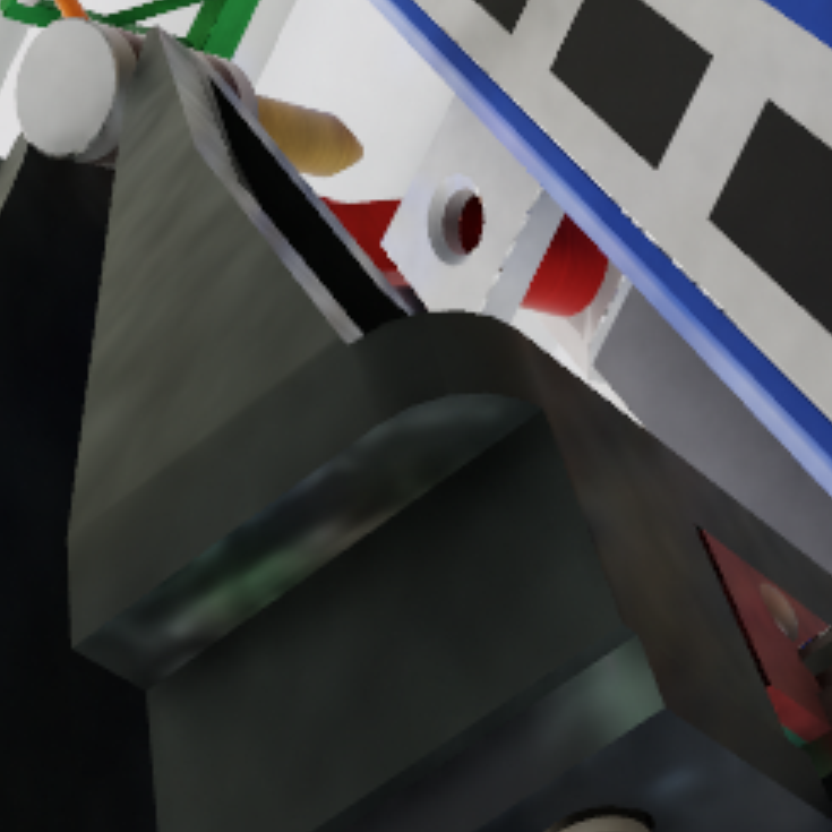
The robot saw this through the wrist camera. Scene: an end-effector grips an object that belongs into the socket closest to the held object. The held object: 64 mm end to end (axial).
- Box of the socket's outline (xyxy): [430, 181, 481, 260]
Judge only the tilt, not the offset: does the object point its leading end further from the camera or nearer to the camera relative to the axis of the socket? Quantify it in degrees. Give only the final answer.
23 deg further
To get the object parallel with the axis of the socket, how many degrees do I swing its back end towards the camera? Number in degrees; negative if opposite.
-23
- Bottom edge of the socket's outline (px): (448,260)
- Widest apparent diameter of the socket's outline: 80 px
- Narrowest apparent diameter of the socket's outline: 50 px
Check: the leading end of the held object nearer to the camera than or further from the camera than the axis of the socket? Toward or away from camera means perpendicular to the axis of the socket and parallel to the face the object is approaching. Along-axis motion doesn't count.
Further
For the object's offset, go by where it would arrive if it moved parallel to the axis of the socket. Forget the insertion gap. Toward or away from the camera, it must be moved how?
Toward the camera
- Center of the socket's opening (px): (455,220)
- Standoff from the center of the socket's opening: 18.1 mm
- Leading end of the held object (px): (353,151)
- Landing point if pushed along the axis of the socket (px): (452,181)
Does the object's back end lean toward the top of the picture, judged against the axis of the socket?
No
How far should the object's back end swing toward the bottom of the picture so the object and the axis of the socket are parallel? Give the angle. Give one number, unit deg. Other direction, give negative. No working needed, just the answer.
-2
